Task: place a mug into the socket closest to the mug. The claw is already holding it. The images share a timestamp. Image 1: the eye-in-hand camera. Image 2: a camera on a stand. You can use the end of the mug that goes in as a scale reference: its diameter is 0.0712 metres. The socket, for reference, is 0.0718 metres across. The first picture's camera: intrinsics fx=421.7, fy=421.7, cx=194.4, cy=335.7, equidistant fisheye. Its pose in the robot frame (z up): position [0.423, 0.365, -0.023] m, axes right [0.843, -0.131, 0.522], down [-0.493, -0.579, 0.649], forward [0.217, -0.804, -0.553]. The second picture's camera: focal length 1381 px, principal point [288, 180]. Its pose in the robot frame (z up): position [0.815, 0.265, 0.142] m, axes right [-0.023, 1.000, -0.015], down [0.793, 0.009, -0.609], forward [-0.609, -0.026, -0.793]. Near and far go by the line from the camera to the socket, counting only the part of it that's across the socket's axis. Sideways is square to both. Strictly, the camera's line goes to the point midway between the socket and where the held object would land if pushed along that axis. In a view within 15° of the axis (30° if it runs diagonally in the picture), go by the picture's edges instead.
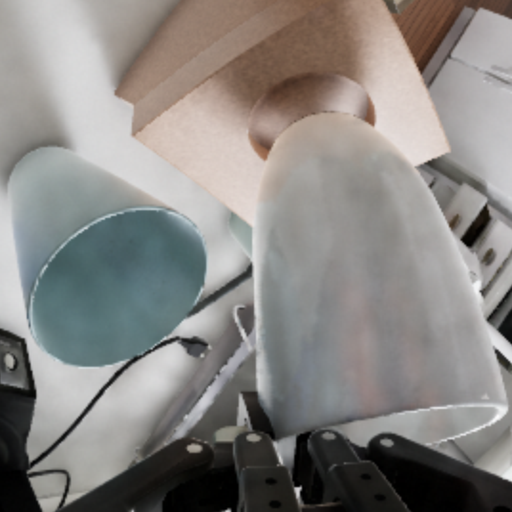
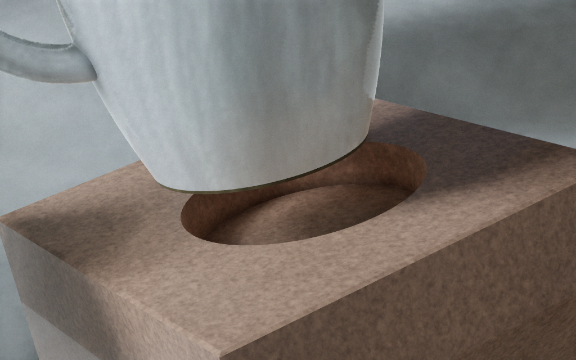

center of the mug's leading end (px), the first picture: [325, 156]
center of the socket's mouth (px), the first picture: [313, 127]
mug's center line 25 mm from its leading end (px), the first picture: [335, 189]
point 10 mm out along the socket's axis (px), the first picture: [317, 138]
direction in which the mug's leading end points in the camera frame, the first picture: [-0.02, -0.92, 0.40]
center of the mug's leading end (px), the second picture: [261, 152]
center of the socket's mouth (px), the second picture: [302, 189]
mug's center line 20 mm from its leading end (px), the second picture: [245, 85]
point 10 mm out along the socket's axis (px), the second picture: [295, 157]
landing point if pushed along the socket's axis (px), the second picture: [272, 201]
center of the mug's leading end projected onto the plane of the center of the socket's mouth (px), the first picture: [319, 138]

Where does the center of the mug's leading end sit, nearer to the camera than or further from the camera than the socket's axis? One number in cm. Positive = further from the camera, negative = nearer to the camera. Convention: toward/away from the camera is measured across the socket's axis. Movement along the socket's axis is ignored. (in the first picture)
0.96

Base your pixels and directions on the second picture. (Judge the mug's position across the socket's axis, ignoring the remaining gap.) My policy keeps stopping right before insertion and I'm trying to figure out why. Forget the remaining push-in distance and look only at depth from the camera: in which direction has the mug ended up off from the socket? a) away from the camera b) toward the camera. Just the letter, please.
b

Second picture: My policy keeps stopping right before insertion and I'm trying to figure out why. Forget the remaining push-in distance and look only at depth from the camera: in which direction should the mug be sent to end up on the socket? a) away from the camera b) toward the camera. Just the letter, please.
a
